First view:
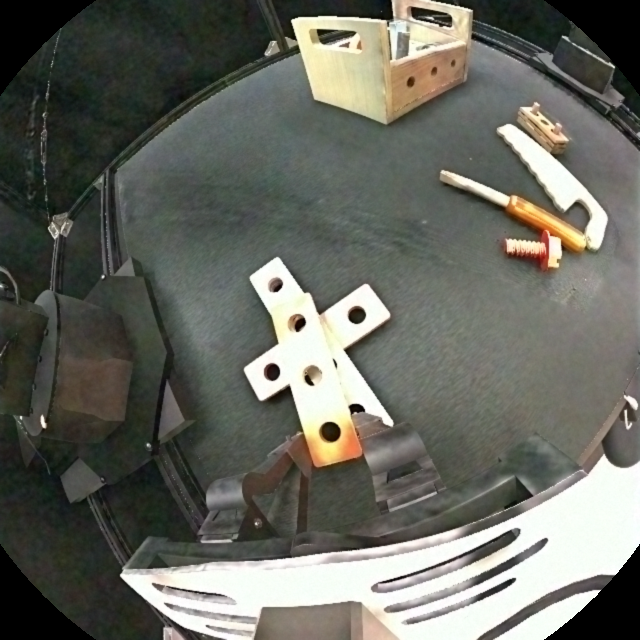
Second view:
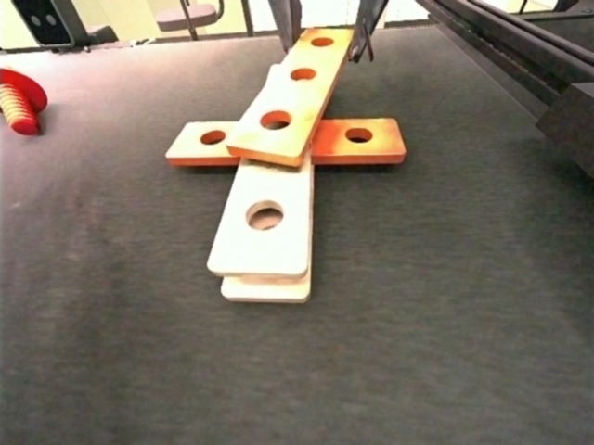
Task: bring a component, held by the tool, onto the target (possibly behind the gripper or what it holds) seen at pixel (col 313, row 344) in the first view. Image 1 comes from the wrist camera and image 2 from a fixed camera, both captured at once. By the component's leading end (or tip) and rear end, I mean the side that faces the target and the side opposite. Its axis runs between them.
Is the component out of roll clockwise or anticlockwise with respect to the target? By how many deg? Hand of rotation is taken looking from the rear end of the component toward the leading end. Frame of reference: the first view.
clockwise, 15°
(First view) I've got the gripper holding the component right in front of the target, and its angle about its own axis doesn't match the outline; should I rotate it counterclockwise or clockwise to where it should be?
Rotate it 15° counterclockwise.
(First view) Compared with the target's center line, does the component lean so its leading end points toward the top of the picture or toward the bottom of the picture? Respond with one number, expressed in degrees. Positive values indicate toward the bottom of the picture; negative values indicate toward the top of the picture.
4
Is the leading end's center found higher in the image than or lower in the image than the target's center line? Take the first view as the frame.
lower
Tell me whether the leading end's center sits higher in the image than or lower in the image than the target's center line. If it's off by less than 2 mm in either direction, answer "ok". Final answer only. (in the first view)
lower
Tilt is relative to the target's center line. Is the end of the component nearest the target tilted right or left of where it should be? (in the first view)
right
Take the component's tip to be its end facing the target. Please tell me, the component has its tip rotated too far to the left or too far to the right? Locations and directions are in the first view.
Too far to the right.
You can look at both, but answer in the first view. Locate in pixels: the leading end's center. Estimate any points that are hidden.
[313, 377]
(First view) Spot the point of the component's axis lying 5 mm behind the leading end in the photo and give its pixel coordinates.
[311, 376]
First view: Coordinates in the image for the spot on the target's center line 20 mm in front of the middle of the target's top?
[305, 338]
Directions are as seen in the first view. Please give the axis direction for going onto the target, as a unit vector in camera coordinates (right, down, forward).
[0.21, 0.26, 0.94]
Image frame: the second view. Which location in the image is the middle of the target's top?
[281, 123]
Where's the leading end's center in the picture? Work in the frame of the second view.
[304, 85]
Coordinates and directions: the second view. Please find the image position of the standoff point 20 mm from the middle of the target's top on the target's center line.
[275, 75]
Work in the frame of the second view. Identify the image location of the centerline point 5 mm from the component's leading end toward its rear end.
[304, 74]
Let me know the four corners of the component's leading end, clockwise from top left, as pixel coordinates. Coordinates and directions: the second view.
[307, 38], [355, 39], [300, 168], [226, 155]
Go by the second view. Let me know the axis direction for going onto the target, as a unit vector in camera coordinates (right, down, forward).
[0.07, 0.58, 0.81]
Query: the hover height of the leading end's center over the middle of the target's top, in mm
7.8 mm
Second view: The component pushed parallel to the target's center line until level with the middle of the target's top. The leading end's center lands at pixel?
[305, 101]
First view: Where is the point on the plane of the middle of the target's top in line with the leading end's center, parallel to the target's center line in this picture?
[316, 377]
